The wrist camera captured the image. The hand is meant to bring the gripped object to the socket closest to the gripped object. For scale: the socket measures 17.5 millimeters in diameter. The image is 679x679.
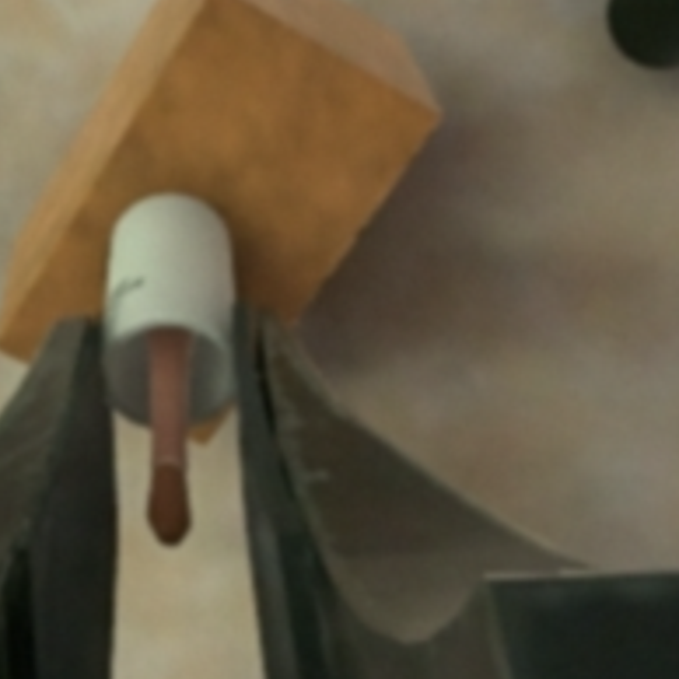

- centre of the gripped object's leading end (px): x=170, y=244
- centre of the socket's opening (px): x=167, y=266
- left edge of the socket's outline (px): x=102, y=267
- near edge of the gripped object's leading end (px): x=170, y=191
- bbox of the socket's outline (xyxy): [102, 208, 231, 322]
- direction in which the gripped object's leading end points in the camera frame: [-0.06, -0.47, 0.88]
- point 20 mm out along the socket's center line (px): x=168, y=344
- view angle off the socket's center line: 28 degrees
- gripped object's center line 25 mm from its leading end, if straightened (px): x=172, y=344

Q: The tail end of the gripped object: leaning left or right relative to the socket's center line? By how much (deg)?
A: 1 degree left

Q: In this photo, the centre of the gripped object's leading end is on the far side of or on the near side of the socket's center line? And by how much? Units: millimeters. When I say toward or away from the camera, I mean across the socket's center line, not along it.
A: 4.6 mm to the near side

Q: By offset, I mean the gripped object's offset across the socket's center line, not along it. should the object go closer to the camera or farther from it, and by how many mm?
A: farther from the camera, 4.6 mm
